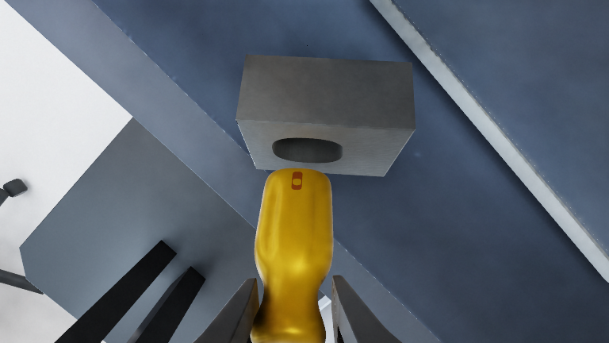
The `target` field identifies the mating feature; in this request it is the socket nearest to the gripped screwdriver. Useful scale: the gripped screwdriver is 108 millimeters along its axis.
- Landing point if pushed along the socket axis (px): (300, 159)
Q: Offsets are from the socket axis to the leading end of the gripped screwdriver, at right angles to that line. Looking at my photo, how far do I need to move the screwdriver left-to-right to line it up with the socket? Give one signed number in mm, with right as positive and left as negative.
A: +2.7 mm
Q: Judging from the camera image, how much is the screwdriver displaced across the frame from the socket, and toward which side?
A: 2.7 mm toward the left
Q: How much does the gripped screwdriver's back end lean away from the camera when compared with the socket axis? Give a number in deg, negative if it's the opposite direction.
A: -23
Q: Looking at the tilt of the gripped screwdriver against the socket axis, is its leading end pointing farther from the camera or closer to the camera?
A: Farther
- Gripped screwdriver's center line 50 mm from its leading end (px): (290, 304)
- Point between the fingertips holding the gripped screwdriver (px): (294, 291)
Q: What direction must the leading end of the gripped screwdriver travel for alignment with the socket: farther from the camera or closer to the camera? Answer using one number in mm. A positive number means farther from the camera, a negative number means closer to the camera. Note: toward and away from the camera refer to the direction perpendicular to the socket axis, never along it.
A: -9.4
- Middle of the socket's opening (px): (307, 151)
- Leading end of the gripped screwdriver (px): (298, 182)
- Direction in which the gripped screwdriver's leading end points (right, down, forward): [0.04, -0.73, 0.68]
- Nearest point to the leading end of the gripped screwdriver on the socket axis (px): (306, 175)
